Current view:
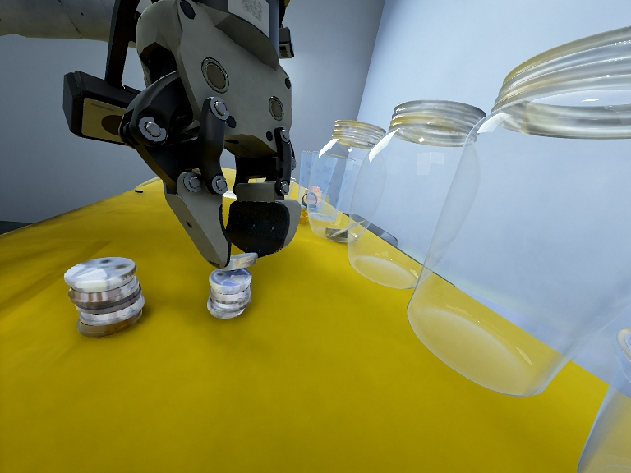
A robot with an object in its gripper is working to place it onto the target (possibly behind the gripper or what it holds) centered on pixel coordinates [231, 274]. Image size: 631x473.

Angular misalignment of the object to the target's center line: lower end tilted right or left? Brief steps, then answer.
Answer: Lower end at (238, 265)
10 mm back along its center line: (236, 251)
If it were straight, that would be at (240, 252)
The difference has a component of 3.6 px left
At about 1.62 px/mm, that's 3.6 / 1.62 = 2.2 mm
Its tail end leans asin(2.2 / 10) = 13° that way, so its lower end points right
Final answer: right

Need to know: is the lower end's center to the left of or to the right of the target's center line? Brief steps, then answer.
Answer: Lower end at (238, 265), target at (231, 274)
Gap along the axis ≈ 4.9 mm
Pushed straight on, it lands at (238, 272)
Its miss has a component of 6.8 px right
Scale that way ≈ 1.61 px/mm
Offset = 6.8 / 1.61 = 4.2 mm
Final answer: right

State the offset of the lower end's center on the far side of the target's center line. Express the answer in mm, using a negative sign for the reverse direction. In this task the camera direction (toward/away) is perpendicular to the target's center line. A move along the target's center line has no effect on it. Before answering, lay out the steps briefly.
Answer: Lower end at (238, 265), target at (231, 274)
Gap along the axis ≈ 4.9 mm
Pushed straight on, it lands at (238, 272)
Its miss has a component of 2.6 px to the far side
Scale that way ≈ 0.81 px/mm
Offset = 2.6 / 0.81 = 3.2 mm
Final answer: 3.2

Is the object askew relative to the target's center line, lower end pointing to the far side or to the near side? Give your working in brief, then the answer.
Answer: If it were straight, the object would be seen about 60° from end-on
It's seen about 81° from end-on
Its tail end leans 81 - 60 = 21° to the far side, so its lower end points to the near side
Final answer: near side
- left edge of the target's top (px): (209, 274)
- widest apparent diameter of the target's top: 43 px
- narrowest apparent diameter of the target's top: 21 px
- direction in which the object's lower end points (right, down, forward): [0.13, 0.99, 0.08]
